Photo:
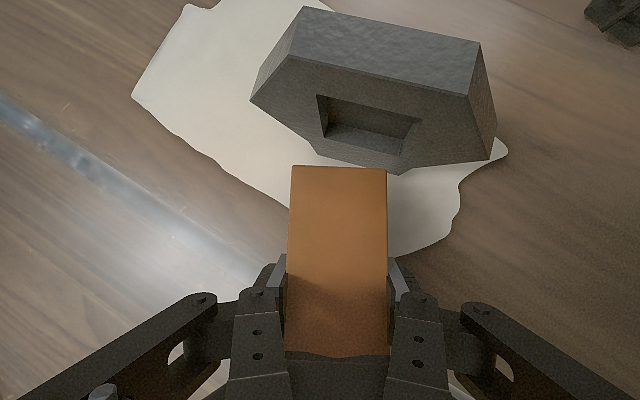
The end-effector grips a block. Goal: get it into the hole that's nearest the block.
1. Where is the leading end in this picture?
[338, 182]

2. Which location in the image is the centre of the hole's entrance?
[364, 130]

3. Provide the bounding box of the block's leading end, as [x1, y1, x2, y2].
[291, 163, 387, 197]

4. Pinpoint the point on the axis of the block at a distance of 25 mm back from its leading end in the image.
[335, 231]

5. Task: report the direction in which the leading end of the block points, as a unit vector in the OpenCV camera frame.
[0.06, -0.97, 0.24]

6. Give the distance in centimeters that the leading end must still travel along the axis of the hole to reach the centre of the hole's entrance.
2.5 cm

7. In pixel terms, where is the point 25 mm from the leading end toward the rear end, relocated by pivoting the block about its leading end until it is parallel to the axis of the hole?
[325, 229]

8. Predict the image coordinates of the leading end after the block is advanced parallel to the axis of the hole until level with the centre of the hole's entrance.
[351, 137]

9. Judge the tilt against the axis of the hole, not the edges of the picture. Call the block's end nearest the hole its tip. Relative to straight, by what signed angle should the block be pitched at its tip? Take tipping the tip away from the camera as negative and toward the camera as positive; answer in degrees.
+7°

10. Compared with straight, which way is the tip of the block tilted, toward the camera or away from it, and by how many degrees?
Away from the camera, 7°

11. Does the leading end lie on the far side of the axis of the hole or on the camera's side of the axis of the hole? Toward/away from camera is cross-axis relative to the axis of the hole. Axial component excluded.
Far side

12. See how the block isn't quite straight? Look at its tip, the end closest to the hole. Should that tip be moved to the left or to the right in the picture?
Right

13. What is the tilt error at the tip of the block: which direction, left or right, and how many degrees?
Left, 12°
